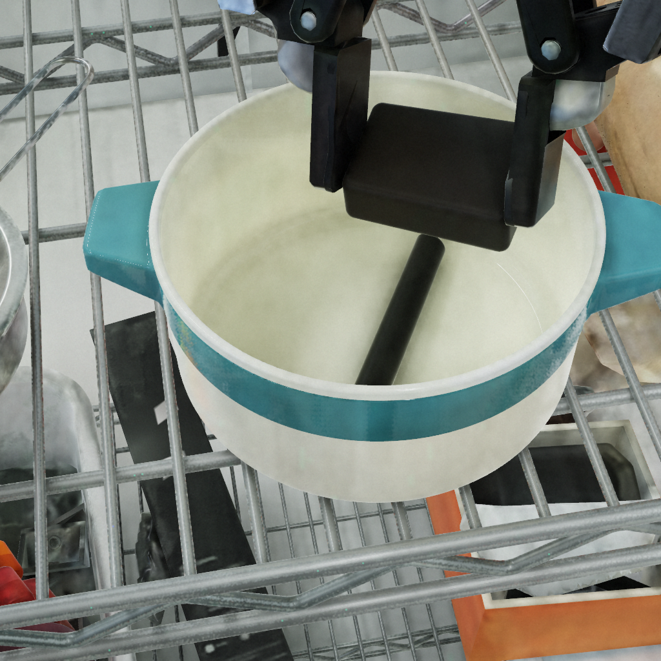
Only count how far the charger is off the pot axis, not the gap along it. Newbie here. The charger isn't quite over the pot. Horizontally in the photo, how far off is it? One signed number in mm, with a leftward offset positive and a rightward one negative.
-17 mm

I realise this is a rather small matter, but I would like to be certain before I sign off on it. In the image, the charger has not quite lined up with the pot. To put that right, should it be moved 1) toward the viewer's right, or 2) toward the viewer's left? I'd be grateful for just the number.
2

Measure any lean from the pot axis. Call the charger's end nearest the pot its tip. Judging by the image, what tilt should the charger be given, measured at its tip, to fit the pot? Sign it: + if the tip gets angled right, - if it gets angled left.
-5°

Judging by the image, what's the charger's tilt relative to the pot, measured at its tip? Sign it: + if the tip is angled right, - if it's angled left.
5°

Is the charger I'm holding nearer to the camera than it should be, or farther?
It's farther than it should be.
